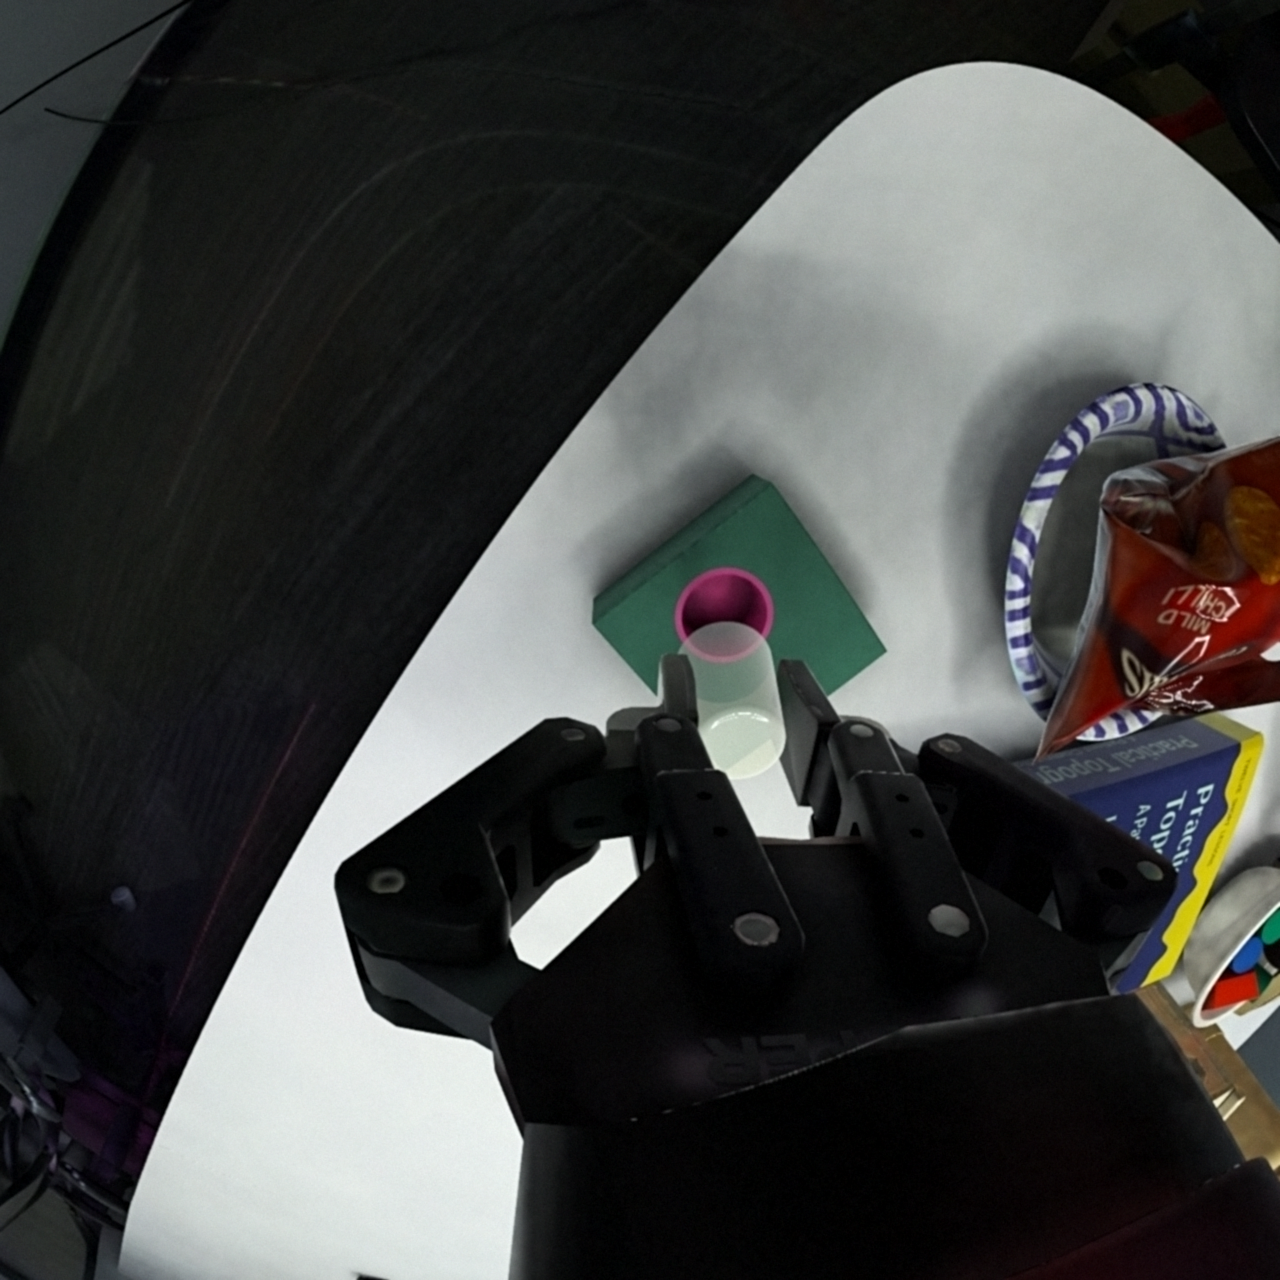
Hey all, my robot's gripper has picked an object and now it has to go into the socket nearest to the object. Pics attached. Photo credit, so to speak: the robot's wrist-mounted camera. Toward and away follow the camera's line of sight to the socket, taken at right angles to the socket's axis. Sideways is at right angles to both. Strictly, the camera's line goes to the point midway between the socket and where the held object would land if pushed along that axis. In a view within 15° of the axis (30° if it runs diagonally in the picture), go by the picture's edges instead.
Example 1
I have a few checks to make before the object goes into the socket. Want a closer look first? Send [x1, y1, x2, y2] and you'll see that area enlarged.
[570, 510, 880, 820]
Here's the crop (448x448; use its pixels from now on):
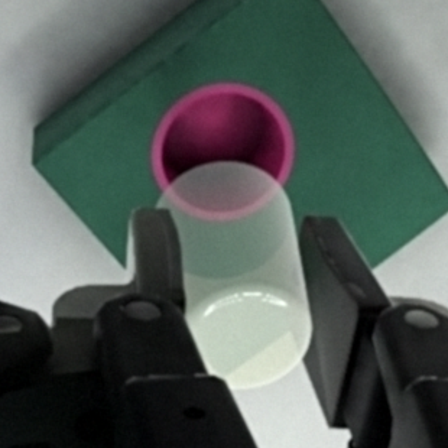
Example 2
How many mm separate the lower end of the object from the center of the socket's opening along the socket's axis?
36 mm
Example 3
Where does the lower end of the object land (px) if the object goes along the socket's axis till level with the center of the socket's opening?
(195, 162)
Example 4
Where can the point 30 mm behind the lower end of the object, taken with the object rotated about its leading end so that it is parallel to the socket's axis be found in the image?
(253, 292)
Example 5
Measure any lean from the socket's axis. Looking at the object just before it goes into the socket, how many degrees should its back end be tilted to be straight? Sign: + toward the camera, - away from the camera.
+8°
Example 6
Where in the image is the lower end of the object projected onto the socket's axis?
(256, 212)
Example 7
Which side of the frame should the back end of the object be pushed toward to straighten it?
Right
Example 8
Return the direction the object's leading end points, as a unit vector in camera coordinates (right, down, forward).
[0.00, -0.51, 0.86]
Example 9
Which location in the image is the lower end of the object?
(222, 222)
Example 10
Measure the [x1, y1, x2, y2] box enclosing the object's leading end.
[152, 161, 291, 278]
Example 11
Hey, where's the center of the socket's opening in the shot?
(223, 153)
